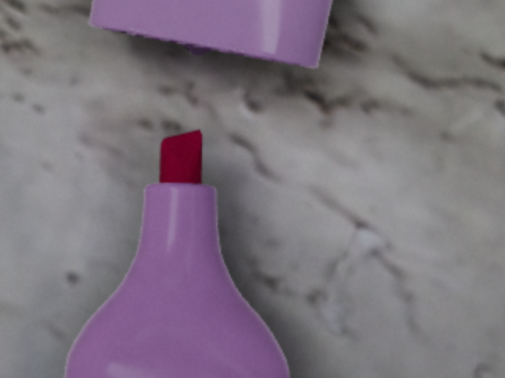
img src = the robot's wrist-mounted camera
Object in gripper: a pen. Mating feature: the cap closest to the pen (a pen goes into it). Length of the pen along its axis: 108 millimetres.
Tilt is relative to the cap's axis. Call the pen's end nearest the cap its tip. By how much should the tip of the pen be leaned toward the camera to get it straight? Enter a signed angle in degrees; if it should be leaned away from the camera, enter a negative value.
12°
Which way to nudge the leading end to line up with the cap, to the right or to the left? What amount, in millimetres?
0 mm
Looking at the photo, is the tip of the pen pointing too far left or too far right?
It's pointing too far left.
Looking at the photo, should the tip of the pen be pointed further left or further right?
It should be pointed further right.
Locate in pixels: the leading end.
(181, 128)
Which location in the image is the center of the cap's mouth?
(202, 46)
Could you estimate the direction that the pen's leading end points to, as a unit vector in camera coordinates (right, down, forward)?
[0.03, -0.98, 0.20]
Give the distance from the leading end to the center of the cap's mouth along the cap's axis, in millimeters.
9
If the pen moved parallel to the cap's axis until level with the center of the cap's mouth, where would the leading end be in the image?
(197, 45)
